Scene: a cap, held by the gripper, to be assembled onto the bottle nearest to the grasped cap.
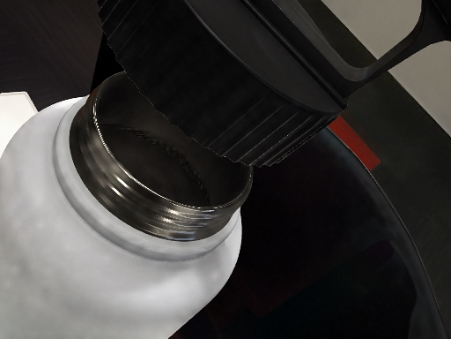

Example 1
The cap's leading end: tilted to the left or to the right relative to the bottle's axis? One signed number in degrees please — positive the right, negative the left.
-8
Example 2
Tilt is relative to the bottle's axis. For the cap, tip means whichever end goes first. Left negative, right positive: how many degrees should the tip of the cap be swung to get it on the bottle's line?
8°
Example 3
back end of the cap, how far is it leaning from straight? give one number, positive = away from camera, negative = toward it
+5°
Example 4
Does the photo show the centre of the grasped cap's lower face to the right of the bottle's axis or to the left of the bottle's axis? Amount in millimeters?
left, 5.9 mm
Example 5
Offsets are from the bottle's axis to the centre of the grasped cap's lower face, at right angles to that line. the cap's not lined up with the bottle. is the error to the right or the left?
to the left
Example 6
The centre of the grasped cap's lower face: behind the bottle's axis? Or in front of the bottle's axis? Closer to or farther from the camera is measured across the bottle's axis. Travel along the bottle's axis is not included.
in front
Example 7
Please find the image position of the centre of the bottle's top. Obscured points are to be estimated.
(179, 134)
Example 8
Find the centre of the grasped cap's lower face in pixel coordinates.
(203, 66)
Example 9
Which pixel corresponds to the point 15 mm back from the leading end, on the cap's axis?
(239, 29)
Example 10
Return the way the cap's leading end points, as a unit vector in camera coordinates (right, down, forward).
[-0.65, 0.56, 0.52]
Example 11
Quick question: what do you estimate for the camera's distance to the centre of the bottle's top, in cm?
17.1 cm
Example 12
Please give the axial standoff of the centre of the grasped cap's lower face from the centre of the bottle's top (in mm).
27.0 mm
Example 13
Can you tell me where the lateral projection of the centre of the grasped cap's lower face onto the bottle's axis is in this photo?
(223, 74)
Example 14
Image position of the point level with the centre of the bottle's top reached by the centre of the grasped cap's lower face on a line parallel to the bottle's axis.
(160, 128)
